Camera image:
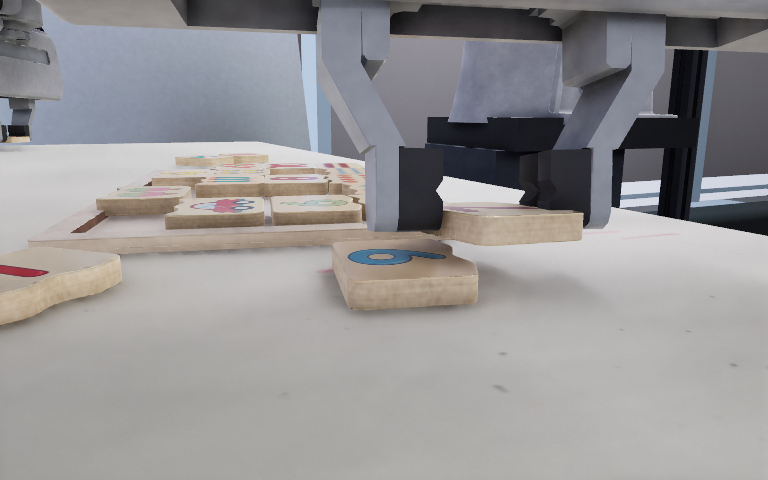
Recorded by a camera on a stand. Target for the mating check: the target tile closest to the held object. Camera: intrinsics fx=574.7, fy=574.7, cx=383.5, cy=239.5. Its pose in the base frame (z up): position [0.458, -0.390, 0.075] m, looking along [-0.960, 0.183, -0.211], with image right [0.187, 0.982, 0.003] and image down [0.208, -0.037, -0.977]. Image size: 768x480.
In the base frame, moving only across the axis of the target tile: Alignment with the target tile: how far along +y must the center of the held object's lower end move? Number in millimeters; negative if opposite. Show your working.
Move right ≈ -19.8 mm, along [0.29, 0.96, 0.00]
Move to the far side ≈ -7.7 mm, along [-0.96, 0.29, 0.00]
y: -19.8 × 0.96 + -7.7 × 0.29 = -21.2 mm
=> -21.2
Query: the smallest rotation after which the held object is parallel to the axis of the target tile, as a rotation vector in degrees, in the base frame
[1, 4, 0]
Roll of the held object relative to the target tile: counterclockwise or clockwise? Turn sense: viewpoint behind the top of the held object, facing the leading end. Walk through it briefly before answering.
Across its leading end, its midline runs from (436, 236) to (538, 230)
Matched to the target tile, that would run from (430, 234) to (546, 232)
So it's rolled about 14° counterclockwise
=> Counterclockwise
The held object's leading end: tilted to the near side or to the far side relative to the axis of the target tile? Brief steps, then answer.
Leading end at (489, 233)
10 mm back along its center line: (491, 189)
If it were straight, that would be at (491, 190)
The difference has a component of 0.5 px to the far side
At about 0.63 px/mm, that's 0.5 / 0.63 = 0.8 mm
Its top leans asin(0.8 / 10) = 5° that way, so its leading end points to the near side
=> Near side
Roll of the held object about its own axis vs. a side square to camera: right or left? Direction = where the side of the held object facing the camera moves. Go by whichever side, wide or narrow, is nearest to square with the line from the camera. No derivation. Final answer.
Right
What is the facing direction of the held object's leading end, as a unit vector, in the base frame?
[0.08, -0.02, -1.00]
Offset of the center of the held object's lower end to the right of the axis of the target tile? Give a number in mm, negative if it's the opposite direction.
19.8
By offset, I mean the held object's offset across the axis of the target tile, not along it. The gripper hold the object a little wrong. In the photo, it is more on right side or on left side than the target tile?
Right side
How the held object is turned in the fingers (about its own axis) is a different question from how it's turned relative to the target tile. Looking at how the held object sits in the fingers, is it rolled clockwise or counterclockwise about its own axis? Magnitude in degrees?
Counterclockwise, 16°
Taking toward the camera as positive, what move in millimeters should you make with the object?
7.7 mm
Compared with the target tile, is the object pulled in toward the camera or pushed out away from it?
Pushed out
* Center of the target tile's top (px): (401, 256)
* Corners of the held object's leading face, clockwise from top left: (400, 227), (494, 223), (593, 239), (482, 247)
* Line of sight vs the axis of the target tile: 76°
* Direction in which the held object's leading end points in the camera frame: [-0.01, 0.99, 0.13]
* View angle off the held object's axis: 83°
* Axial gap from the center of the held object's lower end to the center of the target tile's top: 4.2 mm
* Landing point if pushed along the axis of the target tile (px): (489, 250)
